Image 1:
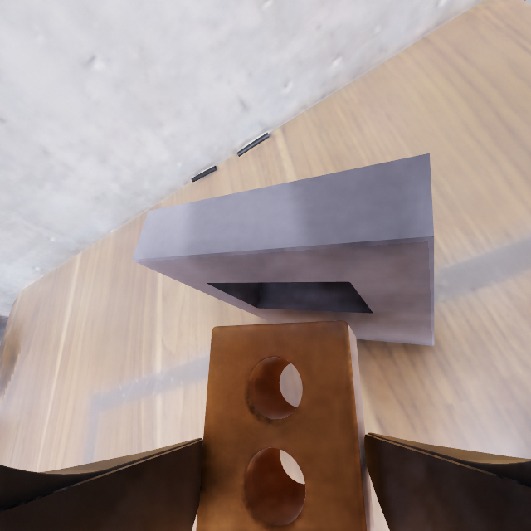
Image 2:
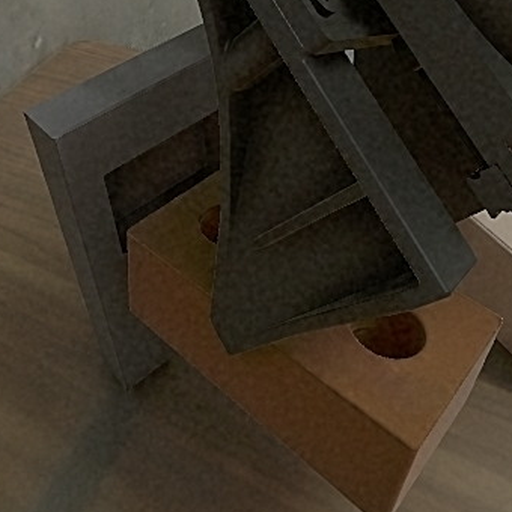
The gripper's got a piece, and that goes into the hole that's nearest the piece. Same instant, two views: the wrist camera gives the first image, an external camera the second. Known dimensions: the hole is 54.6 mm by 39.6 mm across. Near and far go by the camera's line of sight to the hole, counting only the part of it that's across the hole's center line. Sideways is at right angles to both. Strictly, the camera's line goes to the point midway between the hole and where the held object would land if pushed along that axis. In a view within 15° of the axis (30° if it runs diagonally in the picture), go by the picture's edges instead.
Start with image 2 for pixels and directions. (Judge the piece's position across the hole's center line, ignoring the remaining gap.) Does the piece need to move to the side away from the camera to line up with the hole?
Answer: No
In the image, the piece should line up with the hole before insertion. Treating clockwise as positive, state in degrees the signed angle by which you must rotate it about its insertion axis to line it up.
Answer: -8°
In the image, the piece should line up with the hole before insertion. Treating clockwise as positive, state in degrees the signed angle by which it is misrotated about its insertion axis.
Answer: +8°
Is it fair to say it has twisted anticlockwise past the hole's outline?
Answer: No
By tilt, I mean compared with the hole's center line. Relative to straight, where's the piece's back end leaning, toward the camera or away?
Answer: It's leaning away from the camera.
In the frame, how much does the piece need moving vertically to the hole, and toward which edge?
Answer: 13.6 mm, toward the top edge
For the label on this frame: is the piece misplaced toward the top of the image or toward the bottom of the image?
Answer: Bottom
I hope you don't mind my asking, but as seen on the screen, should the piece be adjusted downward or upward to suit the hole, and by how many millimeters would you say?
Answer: Upward, 13.6 mm
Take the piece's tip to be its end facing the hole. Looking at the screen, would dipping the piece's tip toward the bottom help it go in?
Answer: No
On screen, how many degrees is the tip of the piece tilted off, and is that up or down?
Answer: 5°, down
